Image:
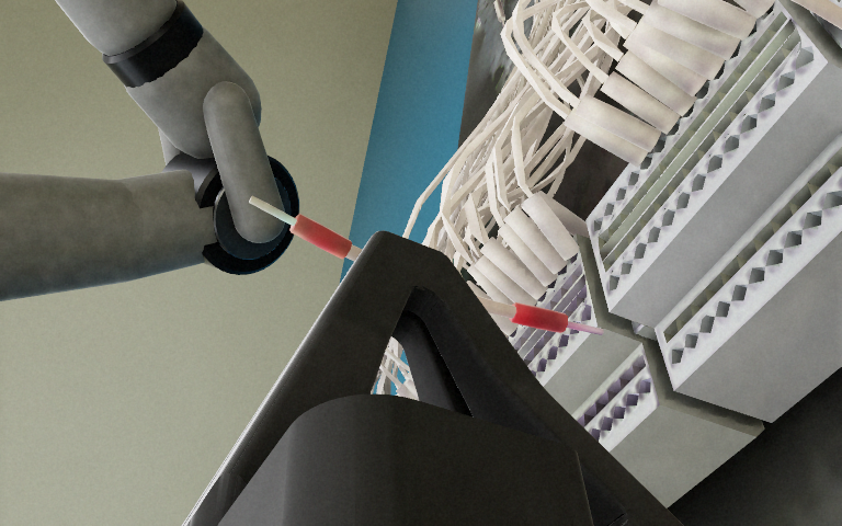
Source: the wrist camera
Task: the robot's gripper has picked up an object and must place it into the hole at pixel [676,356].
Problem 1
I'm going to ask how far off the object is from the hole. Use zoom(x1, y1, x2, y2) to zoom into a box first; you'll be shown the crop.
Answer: zoom(370, 116, 780, 526)
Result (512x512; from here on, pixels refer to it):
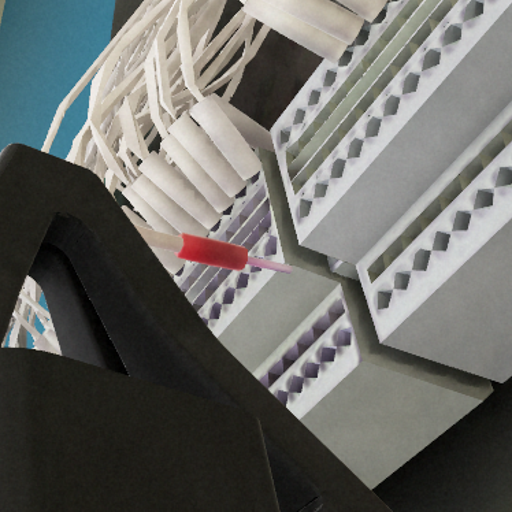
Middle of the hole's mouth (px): (383, 299)
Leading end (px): (290, 270)
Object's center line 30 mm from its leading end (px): (128, 210)
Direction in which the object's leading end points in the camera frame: [0.88, 0.33, 0.35]
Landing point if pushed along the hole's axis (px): (405, 310)

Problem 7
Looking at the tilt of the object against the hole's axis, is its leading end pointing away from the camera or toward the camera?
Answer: Away

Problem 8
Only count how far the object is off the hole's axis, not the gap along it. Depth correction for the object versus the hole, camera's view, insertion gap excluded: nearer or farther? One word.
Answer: farther

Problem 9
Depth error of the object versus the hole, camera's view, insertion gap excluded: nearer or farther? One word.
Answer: nearer
